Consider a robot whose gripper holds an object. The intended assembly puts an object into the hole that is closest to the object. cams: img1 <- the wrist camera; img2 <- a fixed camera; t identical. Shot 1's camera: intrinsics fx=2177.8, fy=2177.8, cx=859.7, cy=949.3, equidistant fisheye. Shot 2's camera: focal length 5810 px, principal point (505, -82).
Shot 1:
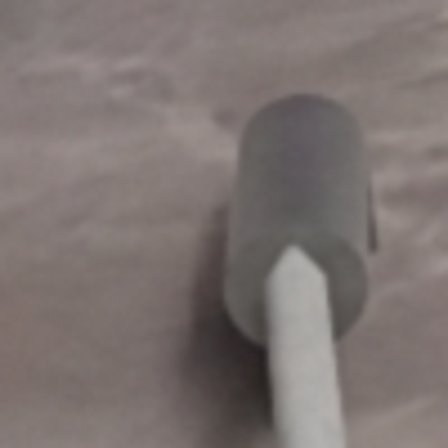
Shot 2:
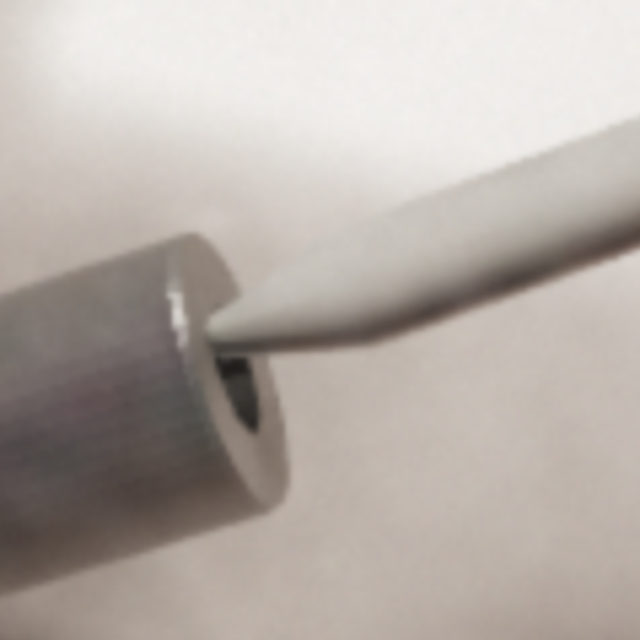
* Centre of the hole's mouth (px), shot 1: (296, 289)
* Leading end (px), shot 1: (292, 254)
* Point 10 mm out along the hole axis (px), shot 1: (295, 334)
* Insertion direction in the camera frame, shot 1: [-0.20, -0.69, 0.69]
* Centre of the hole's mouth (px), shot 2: (235, 370)
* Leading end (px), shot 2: (209, 342)
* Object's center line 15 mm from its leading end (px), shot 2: (478, 242)
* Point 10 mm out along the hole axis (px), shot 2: (412, 313)
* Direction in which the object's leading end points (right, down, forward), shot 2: [-0.93, 0.35, 0.13]
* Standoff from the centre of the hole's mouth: 0 mm
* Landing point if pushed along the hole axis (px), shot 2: (207, 342)
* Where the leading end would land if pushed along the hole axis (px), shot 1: (292, 253)
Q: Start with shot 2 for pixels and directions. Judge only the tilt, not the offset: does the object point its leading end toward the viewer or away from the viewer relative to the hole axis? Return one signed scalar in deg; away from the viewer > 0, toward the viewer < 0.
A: -3
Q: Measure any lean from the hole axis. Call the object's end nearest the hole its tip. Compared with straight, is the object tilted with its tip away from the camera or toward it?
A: It's tilted with its tip toward the camera.
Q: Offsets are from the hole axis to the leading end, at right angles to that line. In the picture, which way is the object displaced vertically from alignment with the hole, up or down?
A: Up
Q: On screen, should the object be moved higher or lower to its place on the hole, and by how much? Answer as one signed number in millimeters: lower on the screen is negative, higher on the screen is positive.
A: -2 mm
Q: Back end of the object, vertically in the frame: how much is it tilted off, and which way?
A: 2°, up
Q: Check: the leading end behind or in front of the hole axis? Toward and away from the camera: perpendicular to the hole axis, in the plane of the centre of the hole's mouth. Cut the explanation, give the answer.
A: In front
